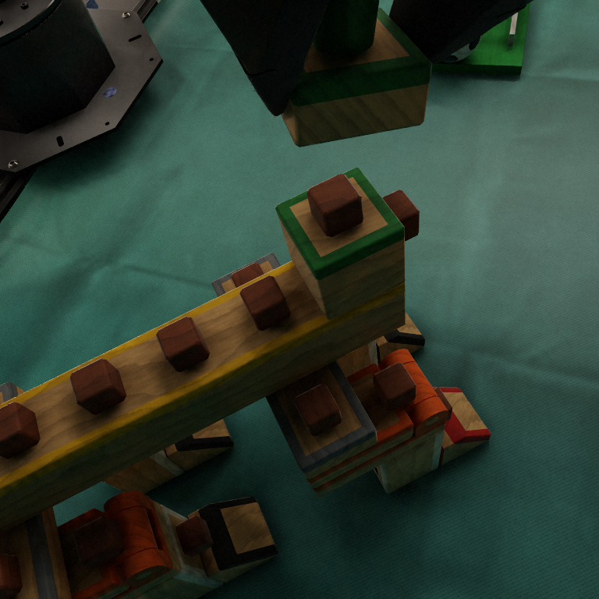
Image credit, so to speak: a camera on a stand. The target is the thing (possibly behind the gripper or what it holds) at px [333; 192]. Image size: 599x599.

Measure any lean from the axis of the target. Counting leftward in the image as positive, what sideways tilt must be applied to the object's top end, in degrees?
8°
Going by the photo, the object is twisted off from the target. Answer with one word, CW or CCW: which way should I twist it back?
CCW
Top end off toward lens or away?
away
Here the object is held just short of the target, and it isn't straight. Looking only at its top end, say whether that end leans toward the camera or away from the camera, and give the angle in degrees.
Away from the camera, 10°
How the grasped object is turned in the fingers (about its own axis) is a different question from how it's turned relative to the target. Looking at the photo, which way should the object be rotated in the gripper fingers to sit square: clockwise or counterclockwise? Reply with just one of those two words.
counterclockwise
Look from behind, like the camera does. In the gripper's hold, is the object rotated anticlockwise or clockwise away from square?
It's rotated clockwise by 9 degrees.
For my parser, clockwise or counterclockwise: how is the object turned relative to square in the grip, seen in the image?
clockwise
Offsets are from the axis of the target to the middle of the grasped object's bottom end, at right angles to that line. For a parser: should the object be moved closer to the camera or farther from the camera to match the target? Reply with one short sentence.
It should be moved farther from the camera.
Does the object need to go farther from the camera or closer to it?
Farther from the camera, by 1.6 mm.
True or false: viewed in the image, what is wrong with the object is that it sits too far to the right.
True
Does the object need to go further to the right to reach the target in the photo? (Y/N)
N
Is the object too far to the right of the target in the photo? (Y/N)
Y
